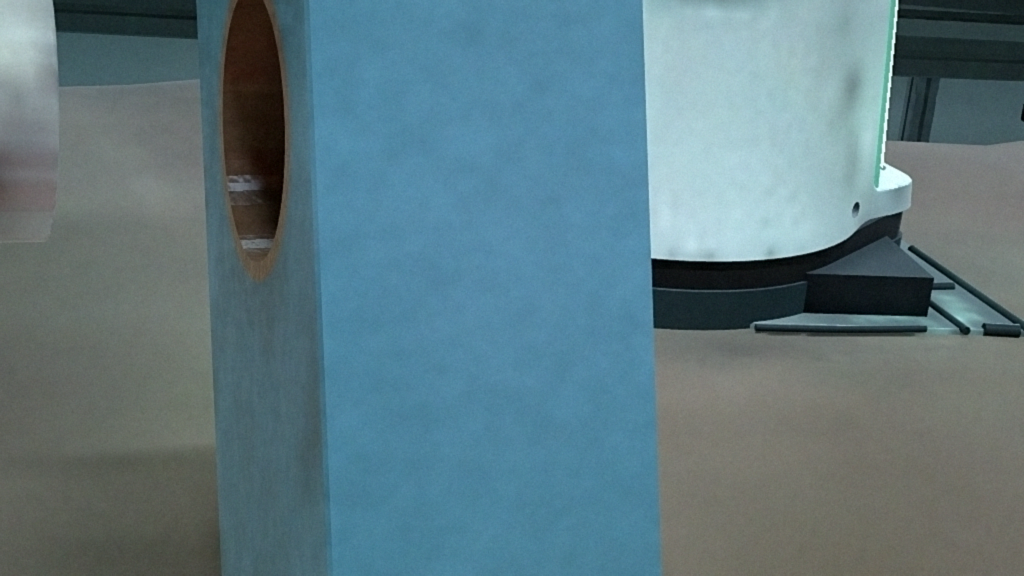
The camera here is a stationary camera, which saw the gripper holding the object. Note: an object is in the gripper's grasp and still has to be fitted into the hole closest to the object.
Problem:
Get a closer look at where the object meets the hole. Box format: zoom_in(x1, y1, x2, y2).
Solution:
zoom_in(0, 0, 440, 440)
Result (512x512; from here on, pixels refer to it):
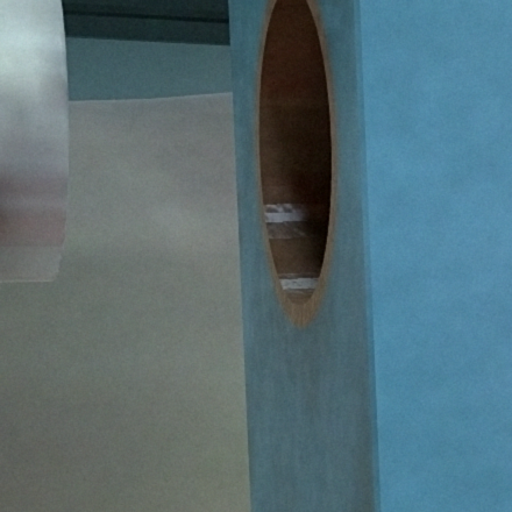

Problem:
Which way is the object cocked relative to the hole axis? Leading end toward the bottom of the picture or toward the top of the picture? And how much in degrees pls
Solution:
down, 1°

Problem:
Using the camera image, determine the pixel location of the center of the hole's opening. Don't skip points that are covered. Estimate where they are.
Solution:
(292, 147)

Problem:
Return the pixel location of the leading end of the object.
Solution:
(50, 120)

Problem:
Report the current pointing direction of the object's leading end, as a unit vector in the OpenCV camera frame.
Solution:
[0.93, -0.03, 0.37]

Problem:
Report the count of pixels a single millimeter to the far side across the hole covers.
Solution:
1.6

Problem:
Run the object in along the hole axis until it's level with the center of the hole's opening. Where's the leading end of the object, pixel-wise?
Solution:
(293, 118)
